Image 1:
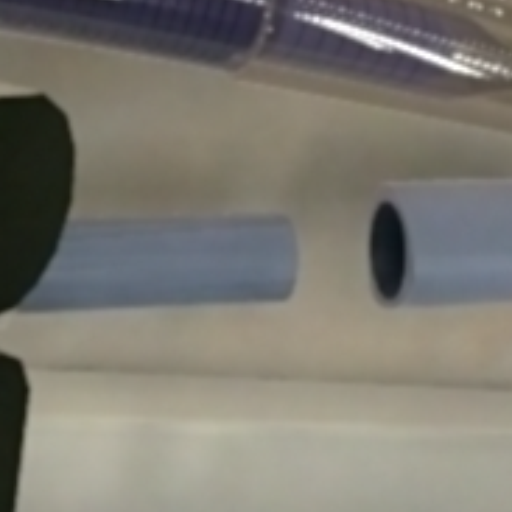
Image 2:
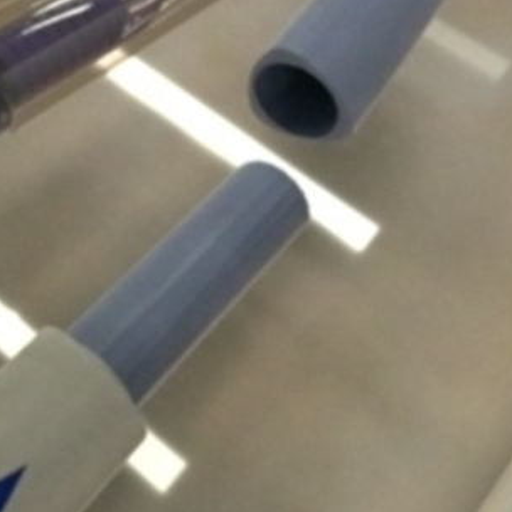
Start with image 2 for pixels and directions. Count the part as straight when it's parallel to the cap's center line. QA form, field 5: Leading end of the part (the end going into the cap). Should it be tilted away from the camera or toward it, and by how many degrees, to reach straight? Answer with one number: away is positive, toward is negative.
-4°

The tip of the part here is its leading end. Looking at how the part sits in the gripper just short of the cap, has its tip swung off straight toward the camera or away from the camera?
Its tip has swung 4° away from the camera.

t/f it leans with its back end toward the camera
true

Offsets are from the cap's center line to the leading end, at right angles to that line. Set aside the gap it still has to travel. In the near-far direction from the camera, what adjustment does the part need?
Move it nearer the camera.

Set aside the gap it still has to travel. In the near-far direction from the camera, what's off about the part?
It's too far from the camera.

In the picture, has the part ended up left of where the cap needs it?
No

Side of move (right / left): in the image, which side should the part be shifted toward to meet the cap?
Left

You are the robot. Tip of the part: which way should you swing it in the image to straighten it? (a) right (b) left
b

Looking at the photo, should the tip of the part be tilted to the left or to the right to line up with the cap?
To the left.
